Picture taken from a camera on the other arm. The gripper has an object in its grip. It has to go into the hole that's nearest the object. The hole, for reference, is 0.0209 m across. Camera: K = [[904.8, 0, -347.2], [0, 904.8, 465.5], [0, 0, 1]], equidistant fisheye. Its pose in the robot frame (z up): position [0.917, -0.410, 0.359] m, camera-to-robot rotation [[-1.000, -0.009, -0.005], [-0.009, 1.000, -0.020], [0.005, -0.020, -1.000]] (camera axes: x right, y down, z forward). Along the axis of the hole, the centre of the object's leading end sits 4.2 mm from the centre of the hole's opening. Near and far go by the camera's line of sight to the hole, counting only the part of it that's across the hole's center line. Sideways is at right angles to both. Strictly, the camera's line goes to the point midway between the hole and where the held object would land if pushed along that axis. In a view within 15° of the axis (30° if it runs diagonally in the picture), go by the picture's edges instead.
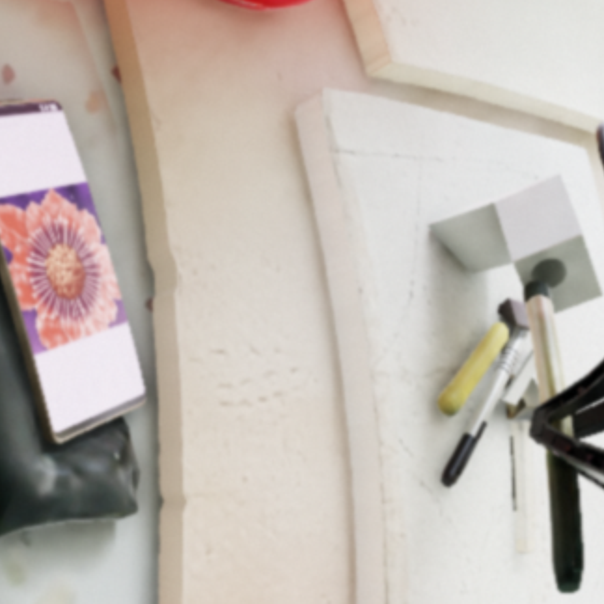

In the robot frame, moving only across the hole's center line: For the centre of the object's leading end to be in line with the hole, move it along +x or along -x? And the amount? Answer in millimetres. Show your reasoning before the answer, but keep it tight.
Move right ≈ 9.5 mm, along [-0.50, -0.19, 0.85]
Move to the far side ≈ -1.5 mm, along [-0.80, 0.48, -0.36]
x: 9.5 × -0.5 + -1.5 × -0.8 = -3.6 mm
=> 3.6 mm -x
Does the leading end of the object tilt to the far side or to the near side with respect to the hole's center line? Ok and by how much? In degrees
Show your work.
If it were straight, the object would be seen about 50° from end-on
It's seen about 50° from end-on
Its tail end leans 50 - 50 = 0°
=> 0°
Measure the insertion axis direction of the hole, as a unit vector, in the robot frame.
[-0.34, -0.86, -0.39]
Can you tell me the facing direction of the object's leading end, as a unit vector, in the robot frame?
[-0.37, -0.87, -0.33]
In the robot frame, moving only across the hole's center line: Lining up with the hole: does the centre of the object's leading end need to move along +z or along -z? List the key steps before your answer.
Move right ≈ 9.5 mm, along [-0.50, -0.19, 0.85]
Move to the far side ≈ -1.5 mm, along [-0.80, 0.48, -0.36]
z: 9.5 × 0.85 + -1.5 × -0.36 = 8.6 mm
=> +z
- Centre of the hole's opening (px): [548, 273]
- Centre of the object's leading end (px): [535, 287]
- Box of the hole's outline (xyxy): [530, 258, 566, 288]
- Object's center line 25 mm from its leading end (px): [542, 328]
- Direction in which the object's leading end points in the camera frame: [0.38, -0.86, 0.35]
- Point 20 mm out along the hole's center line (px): [557, 305]
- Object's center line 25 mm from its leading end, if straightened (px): [545, 327]
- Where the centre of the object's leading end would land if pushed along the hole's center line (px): [533, 281]
